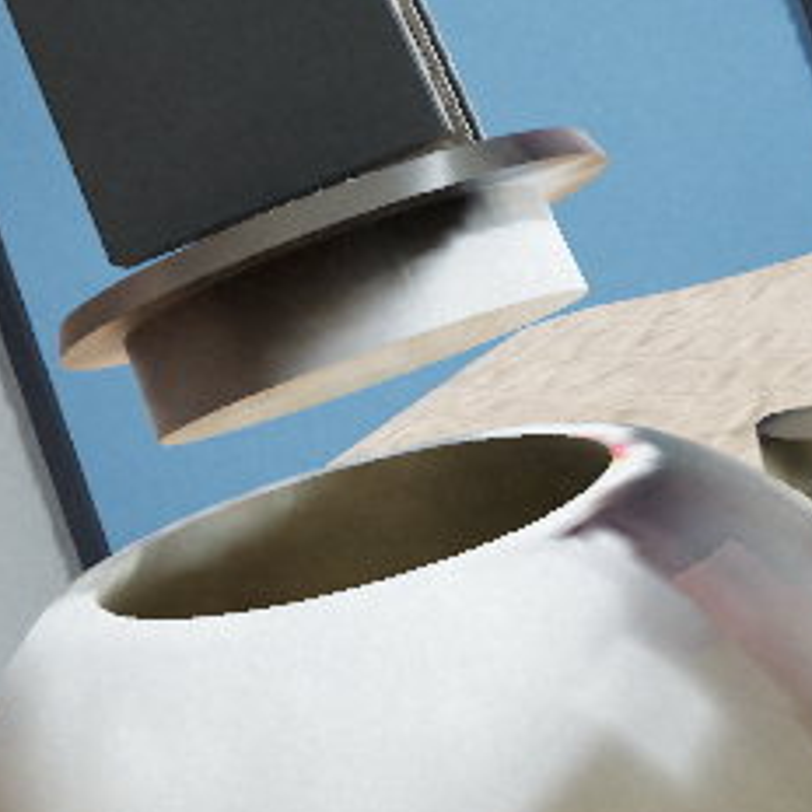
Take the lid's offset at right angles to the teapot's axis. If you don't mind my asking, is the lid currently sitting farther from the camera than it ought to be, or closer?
farther
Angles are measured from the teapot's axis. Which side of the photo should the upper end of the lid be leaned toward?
The right.
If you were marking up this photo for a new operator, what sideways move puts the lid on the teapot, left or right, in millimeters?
Left, 5.6 mm
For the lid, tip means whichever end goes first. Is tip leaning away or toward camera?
toward
